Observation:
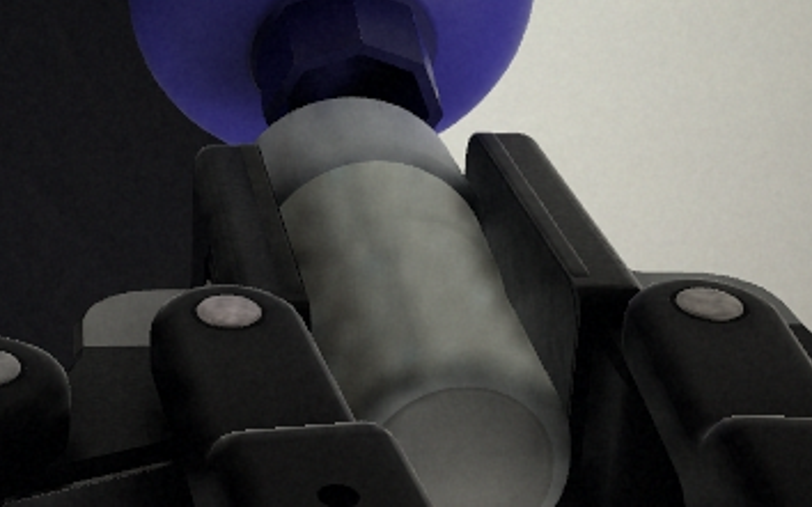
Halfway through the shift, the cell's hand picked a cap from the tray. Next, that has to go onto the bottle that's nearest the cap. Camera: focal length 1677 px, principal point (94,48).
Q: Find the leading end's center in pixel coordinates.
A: (343,205)
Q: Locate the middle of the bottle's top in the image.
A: (353,114)
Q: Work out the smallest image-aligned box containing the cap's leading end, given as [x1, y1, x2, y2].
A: [227, 95, 459, 310]
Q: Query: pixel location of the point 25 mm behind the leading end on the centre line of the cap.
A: (390,314)
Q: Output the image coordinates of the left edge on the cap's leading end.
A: (228,228)
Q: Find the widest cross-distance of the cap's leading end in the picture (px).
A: 235
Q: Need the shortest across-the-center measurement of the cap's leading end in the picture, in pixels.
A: 211
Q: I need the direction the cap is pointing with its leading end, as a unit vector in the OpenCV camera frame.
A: [-0.03, -0.32, 0.95]
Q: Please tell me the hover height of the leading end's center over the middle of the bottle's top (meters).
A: 0.011
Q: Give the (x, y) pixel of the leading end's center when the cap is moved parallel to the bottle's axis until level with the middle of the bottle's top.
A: (332,141)
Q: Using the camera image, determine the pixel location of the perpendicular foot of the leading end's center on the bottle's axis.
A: (364,177)
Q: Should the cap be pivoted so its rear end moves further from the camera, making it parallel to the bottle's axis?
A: Yes
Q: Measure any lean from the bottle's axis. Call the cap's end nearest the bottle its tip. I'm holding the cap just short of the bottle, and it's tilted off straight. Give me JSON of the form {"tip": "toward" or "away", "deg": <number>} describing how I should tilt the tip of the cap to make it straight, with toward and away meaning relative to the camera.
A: {"tip": "toward", "deg": 18}
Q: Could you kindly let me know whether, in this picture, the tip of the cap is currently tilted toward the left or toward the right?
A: The tip is tilted toward the left.
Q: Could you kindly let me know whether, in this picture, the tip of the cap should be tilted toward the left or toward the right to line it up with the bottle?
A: The tip should be tilted toward the right.
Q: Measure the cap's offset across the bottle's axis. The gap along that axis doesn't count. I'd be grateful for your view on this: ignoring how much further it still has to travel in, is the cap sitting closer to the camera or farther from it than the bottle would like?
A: farther
